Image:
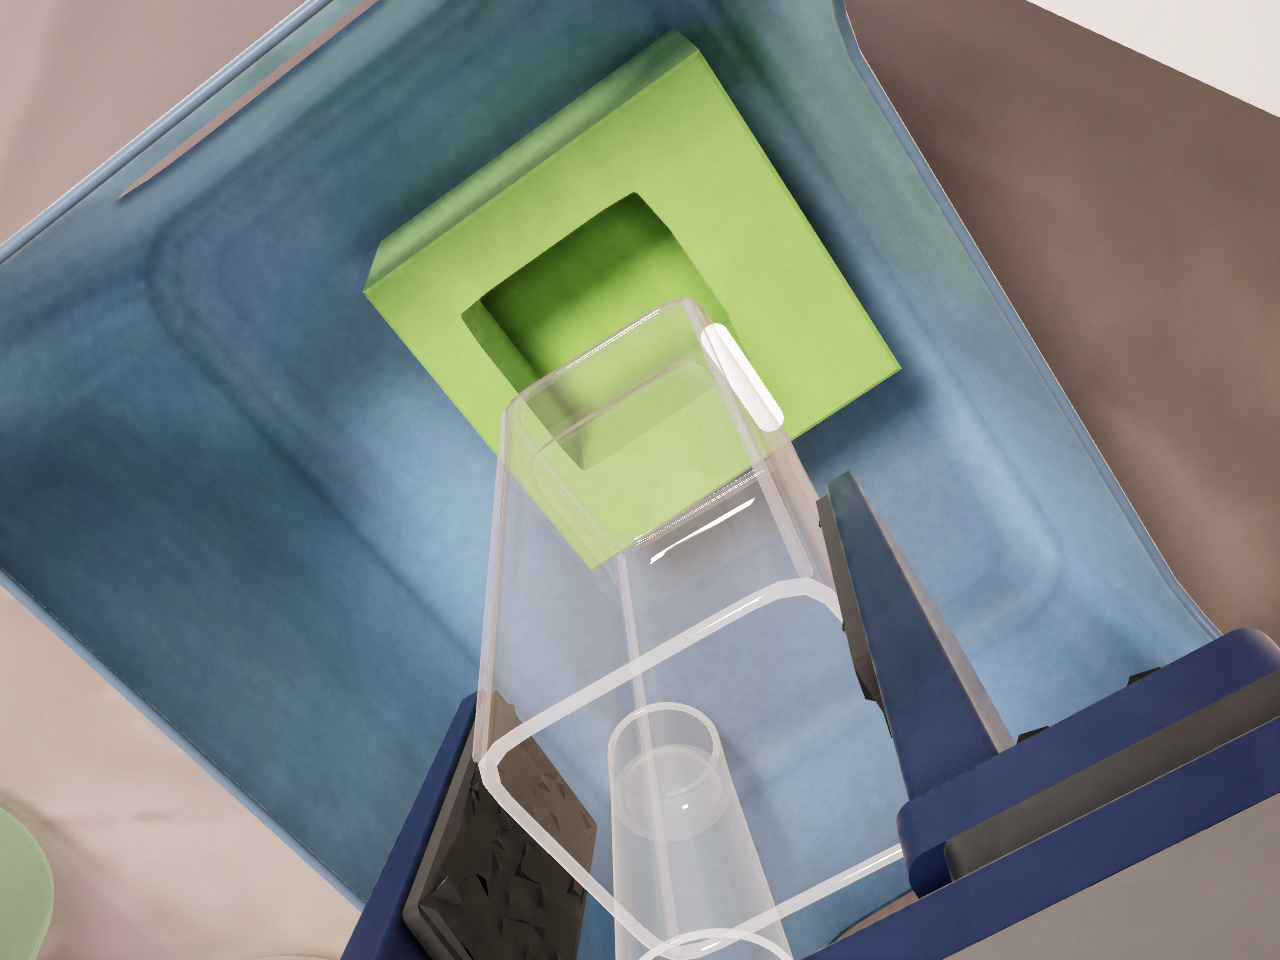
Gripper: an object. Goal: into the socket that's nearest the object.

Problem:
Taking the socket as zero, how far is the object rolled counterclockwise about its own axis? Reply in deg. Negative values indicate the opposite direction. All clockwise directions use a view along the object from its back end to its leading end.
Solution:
-1.4
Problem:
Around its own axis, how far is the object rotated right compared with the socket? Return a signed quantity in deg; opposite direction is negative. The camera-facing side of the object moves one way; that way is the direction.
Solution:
1.4
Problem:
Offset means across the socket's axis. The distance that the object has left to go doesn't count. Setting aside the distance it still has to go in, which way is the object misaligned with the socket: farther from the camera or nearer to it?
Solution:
Farther
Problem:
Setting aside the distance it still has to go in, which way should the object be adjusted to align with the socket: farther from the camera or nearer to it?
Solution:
Nearer
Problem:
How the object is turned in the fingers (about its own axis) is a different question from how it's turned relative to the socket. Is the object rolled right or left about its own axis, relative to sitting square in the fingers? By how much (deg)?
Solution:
right, 0.7°
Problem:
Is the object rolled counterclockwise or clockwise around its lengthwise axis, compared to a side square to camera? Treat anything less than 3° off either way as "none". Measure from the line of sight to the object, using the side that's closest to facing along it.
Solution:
counterclockwise
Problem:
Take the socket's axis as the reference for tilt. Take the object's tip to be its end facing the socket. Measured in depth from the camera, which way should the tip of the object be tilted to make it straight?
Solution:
Away from the camera
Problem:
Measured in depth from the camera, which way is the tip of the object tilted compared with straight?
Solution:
Toward the camera
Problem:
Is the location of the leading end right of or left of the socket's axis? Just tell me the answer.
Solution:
right
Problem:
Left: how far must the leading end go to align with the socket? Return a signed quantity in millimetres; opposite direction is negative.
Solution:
3
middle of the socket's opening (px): (609, 336)
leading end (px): (650, 428)
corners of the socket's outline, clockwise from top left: (455, 314), (638, 184), (758, 357), (582, 475)
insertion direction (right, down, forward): [-0.09, -0.41, 0.91]
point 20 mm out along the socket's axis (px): (617, 369)
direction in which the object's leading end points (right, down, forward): [-0.11, -0.52, 0.85]
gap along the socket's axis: 34 mm
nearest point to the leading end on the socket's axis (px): (622, 394)
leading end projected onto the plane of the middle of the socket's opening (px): (634, 367)
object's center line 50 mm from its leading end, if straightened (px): (684, 556)
